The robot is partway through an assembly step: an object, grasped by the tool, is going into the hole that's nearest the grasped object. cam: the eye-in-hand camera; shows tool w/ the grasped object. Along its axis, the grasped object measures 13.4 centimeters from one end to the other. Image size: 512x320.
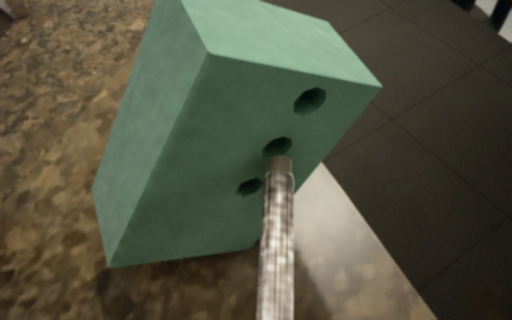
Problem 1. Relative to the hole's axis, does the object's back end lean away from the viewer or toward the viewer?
away
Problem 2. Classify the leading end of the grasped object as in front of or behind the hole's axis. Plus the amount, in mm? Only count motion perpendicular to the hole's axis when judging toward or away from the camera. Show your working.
Leading end at [279, 158], hole at [276, 148]
Gap along the axis ≈ 2.9 mm
Pushed straight in, it lands at [275, 152]
Its miss has a component of 2.5 px away from the viewer
Scale that way ≈ 1.6 px/mm
Offset = 2.5 / 1.6 = 1.6 mm
Answer: 1.6 mm behind
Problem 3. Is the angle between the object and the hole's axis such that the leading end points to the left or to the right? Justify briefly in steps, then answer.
Leading end at [279, 158]
50 mm back along its center line: [274, 316]
If it were straight, that would be at [355, 295]
The difference has a component of 83.7 px to the left
At about 3.52 px/mm, that's 83.7 / 3.52 = 23.8 mm
Its back end leans asin(23.8 / 50) = 28° that way, so its leading end points to the right
Answer: right
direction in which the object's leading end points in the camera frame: [0.05, -0.93, 0.36]
